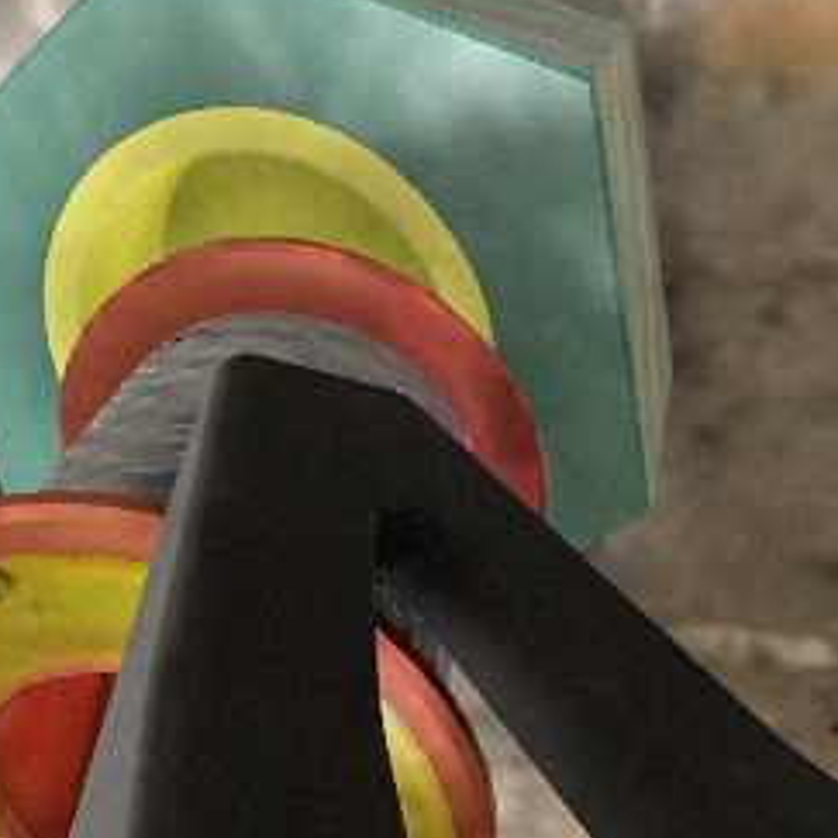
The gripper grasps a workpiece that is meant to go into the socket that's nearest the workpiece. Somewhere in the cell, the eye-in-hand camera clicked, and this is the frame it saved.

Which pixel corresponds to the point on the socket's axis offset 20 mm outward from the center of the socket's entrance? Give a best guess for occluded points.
(195, 409)

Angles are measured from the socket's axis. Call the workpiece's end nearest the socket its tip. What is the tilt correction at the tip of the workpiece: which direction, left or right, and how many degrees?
Right, 4°

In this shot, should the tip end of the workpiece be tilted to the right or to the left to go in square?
It should be tilted to the right.

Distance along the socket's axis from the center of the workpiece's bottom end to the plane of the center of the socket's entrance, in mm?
32 mm

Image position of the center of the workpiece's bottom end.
(297, 458)

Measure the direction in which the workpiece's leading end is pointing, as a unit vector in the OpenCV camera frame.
[0.25, -0.49, 0.83]

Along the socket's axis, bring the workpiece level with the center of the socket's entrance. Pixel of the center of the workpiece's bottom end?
(384, 338)

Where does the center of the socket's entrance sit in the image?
(258, 343)

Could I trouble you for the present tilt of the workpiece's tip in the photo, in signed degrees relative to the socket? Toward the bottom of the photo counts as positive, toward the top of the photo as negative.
-6°

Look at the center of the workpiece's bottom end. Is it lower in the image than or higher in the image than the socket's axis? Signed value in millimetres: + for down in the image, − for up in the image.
-3

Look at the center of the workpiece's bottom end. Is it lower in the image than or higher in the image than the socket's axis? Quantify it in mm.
Higher, 3 mm
